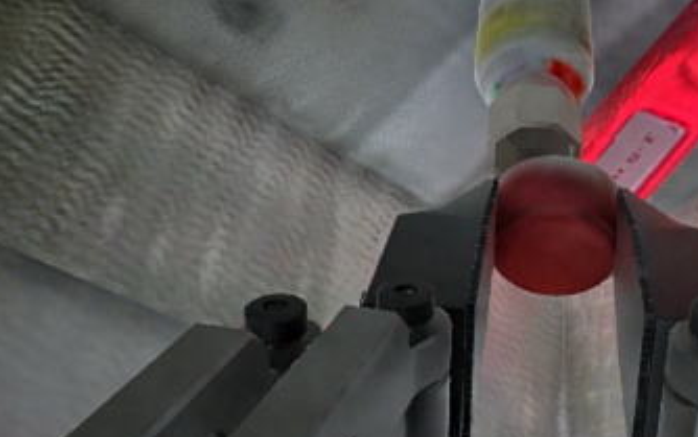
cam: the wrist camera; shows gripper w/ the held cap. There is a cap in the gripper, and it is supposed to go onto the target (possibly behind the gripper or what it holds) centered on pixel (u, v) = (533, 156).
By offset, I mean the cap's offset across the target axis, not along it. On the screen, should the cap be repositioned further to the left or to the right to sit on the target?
It should be repositioned further to the left.
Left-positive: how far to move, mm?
4.3 mm
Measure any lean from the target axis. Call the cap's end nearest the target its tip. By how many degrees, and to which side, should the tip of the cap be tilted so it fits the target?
4° to the left
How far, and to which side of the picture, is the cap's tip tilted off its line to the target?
4° to the right
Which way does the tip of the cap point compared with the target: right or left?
Right
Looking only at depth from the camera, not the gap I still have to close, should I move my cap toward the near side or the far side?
Toward the near side.
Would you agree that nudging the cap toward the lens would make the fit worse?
No
